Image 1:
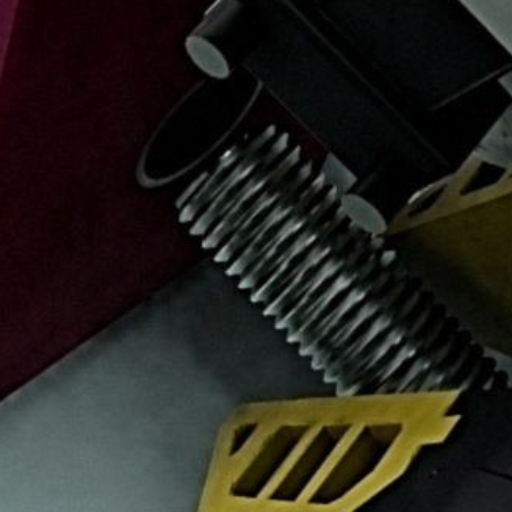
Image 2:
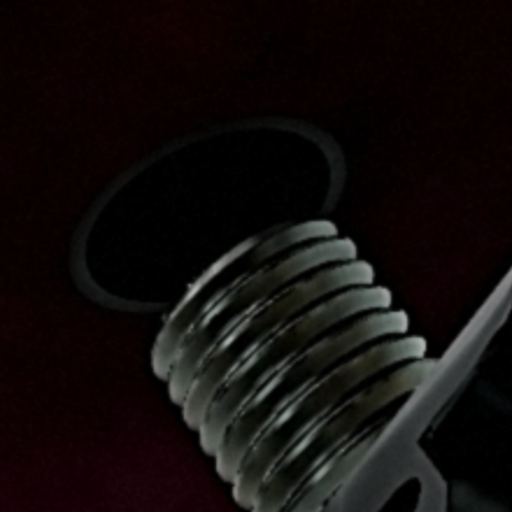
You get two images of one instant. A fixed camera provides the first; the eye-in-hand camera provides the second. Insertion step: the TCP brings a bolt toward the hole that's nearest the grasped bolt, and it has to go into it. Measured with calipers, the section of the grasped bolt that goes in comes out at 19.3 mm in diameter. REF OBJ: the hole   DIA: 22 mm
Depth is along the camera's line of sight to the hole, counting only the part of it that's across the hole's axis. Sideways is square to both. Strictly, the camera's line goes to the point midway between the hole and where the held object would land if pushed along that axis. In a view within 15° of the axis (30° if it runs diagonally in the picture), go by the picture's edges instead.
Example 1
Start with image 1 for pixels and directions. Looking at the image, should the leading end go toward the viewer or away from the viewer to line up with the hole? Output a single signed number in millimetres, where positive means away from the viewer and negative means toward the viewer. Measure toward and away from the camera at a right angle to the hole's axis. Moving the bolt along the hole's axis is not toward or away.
-1.2
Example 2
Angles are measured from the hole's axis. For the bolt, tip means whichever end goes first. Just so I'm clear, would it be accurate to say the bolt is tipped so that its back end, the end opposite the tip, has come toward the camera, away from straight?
No
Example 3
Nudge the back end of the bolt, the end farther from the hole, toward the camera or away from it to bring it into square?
Toward the camera
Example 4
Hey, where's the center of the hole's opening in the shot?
(203, 120)
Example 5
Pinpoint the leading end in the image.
(220, 160)
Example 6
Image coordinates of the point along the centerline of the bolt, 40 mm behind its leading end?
(415, 374)
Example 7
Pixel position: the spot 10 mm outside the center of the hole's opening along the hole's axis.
(252, 168)
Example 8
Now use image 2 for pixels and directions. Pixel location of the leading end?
(238, 285)
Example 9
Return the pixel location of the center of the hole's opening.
(211, 218)
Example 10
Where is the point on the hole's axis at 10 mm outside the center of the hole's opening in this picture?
(252, 313)
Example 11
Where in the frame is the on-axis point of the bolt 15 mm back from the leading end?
(339, 433)
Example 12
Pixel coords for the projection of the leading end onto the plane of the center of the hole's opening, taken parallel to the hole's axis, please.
(216, 234)
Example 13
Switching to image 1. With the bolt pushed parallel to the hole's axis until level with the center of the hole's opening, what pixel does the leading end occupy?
(193, 134)
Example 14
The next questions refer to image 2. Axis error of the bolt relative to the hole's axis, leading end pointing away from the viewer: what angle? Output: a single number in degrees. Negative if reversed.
-10.5
